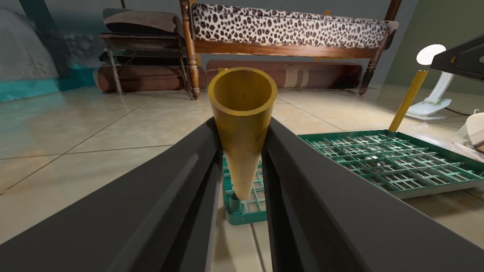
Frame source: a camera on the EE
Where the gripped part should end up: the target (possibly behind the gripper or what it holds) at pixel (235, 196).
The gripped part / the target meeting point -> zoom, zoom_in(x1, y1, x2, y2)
zoom_in(200, 110, 300, 210)
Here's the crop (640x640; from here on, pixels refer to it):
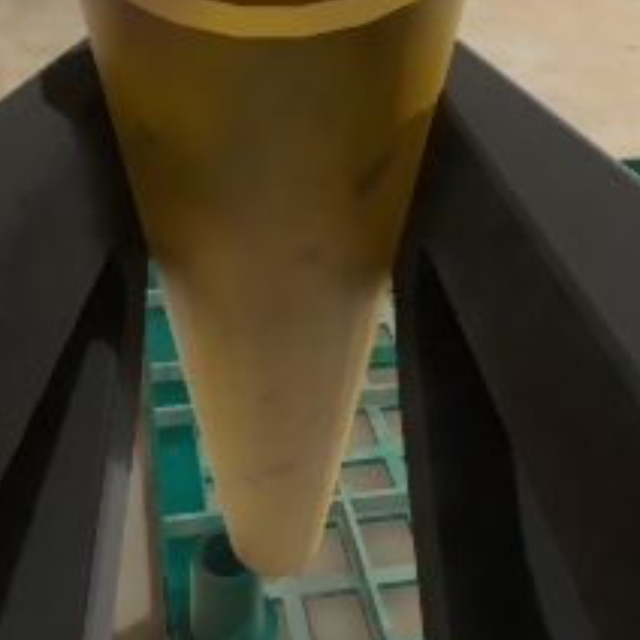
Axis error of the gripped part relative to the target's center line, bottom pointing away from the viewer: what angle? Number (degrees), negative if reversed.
33.4
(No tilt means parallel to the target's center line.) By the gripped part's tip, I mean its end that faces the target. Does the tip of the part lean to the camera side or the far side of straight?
It leans to the far side, by 33.4°.
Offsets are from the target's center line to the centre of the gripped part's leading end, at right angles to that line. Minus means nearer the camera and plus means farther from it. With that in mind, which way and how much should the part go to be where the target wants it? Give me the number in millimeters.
+1 mm
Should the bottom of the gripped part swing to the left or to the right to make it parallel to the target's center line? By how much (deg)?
1.4° left
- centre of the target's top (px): [226, 553]
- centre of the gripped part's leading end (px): [275, 527]
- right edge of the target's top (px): [263, 554]
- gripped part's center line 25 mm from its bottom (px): [275, 505]
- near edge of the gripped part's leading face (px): [276, 577]
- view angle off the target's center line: 40.8°
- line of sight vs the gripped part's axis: 8.9°
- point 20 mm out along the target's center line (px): [226, 485]
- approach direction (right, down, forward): [-0.02, 0.89, 0.45]
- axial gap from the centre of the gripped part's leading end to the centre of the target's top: 10 mm
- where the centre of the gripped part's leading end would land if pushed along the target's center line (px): [274, 559]
